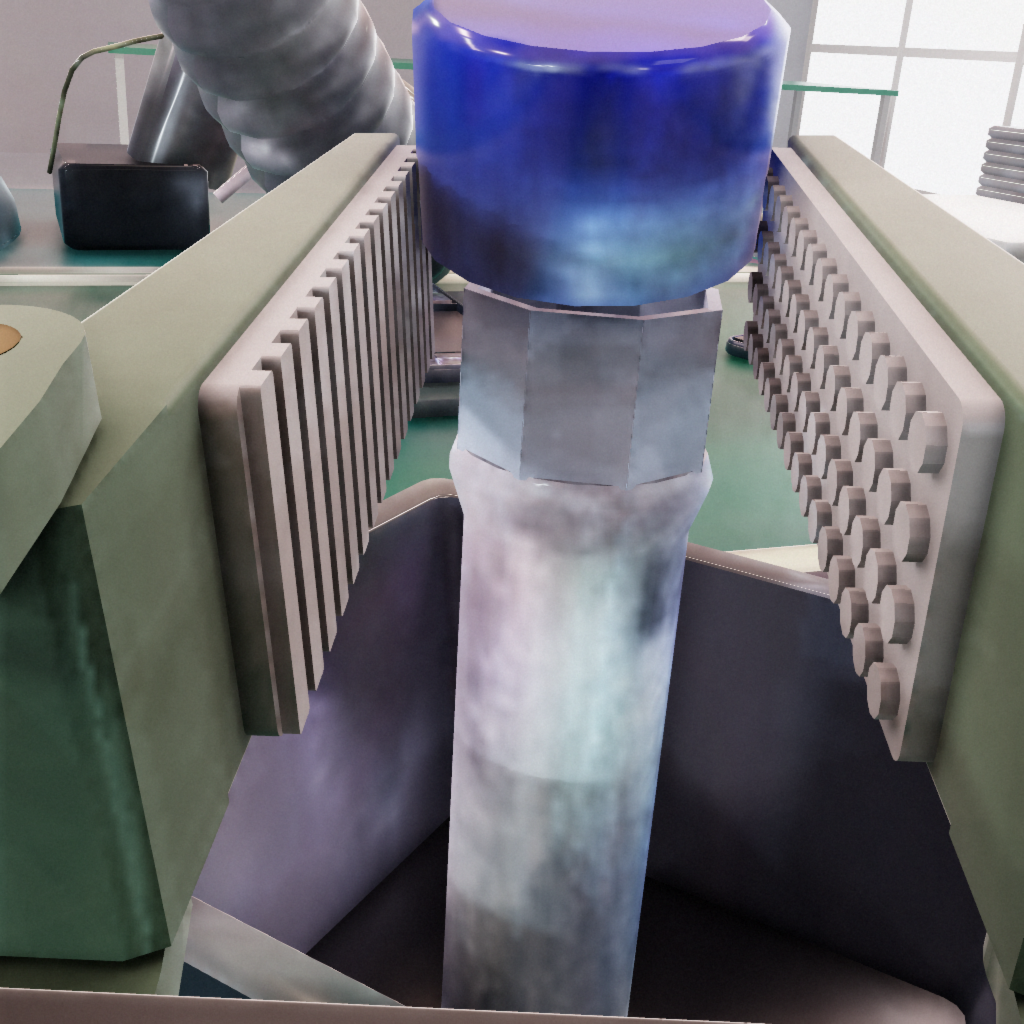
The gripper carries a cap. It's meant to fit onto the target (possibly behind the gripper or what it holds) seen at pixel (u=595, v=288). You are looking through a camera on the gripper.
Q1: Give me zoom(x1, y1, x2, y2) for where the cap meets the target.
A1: zoom(300, 0, 880, 580)
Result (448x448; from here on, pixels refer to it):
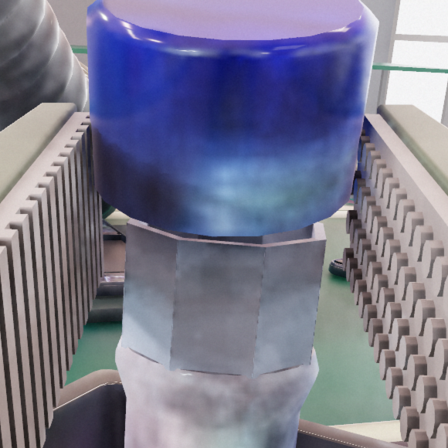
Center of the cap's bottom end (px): (221,174)
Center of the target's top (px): (228,223)
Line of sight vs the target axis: 79 degrees
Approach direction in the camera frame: [-0.06, 0.92, 0.38]
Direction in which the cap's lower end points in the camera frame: [-0.02, 0.78, 0.62]
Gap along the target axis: 7.2 mm
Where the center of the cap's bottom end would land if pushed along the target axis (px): (217,229)
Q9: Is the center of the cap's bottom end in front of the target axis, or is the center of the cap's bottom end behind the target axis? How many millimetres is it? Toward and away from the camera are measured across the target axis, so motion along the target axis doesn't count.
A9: 4.9 mm in front
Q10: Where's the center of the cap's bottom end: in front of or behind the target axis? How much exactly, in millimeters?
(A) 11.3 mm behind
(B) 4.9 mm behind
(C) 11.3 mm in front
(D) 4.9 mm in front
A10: D
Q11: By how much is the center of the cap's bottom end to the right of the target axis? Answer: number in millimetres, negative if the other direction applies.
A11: -1.4
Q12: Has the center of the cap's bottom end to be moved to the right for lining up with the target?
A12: Yes
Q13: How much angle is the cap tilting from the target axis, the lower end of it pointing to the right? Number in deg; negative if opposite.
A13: 1
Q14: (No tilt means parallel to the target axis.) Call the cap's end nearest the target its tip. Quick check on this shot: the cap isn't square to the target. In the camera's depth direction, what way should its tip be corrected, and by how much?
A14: Toward the camera, 16°
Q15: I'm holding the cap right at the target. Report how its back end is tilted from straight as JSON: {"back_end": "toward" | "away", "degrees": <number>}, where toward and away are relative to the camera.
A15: {"back_end": "toward", "degrees": 16}
